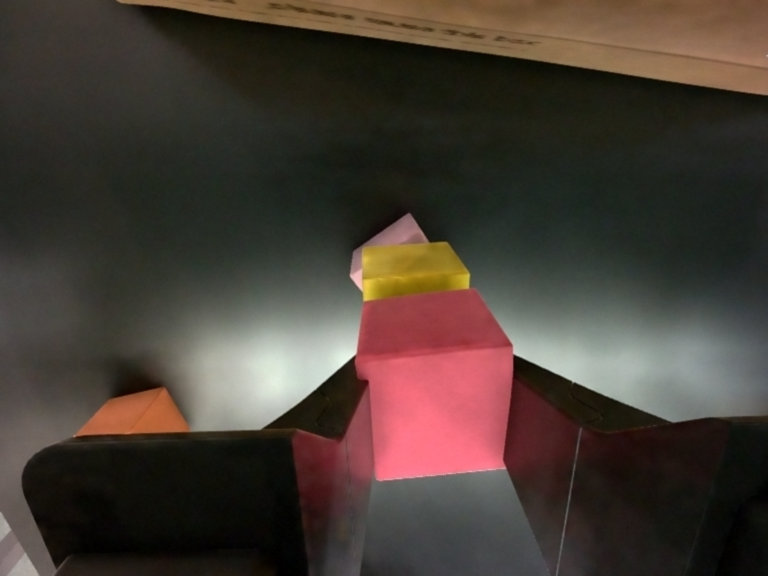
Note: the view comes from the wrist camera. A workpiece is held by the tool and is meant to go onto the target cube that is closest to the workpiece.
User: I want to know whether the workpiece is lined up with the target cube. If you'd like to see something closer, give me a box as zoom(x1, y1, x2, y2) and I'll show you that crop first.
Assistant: zoom(320, 200, 570, 450)
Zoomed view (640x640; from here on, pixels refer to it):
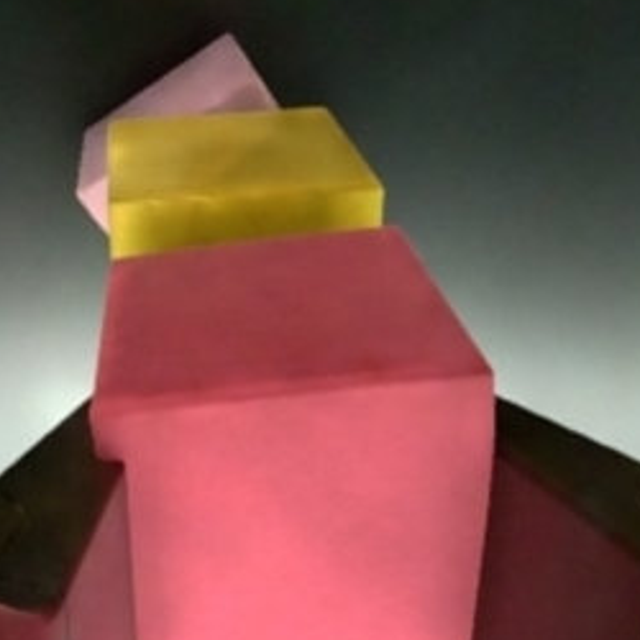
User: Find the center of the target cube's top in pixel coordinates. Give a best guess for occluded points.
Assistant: (248, 315)
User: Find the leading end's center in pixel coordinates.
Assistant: (264, 368)
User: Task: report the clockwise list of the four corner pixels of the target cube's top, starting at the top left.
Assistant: (105, 201), (386, 183), (374, 415), (124, 432)
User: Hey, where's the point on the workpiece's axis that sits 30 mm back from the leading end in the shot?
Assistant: (296, 525)
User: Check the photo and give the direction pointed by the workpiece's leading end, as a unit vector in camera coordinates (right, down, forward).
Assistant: [0.00, -0.36, 0.93]
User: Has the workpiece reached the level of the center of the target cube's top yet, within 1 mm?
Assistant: no
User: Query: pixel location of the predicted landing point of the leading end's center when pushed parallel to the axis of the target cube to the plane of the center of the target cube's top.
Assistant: (257, 342)
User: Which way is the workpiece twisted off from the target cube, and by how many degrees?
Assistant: Counterclockwise, 4°
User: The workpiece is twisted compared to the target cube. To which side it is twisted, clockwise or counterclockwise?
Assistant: Counterclockwise
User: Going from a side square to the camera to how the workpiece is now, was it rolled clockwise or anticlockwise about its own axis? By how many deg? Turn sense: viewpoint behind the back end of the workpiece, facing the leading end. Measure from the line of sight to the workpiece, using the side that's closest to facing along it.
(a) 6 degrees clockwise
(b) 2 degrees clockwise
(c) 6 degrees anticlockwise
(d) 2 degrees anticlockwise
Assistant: a
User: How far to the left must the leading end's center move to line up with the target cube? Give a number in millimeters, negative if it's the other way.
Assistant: 0.2
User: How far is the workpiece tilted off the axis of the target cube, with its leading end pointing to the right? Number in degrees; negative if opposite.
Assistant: 2
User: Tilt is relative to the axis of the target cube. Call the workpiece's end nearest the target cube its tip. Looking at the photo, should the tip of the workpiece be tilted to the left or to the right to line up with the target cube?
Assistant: To the left.
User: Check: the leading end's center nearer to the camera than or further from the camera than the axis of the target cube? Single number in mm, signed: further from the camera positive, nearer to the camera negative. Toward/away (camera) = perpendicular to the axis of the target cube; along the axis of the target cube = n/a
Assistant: 4.5
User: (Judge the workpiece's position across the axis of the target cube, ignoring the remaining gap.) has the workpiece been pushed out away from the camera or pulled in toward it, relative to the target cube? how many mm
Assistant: pushed out away from the camera, 4.5 mm
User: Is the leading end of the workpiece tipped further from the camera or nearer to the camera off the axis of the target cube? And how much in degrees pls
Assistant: further, 3 degrees
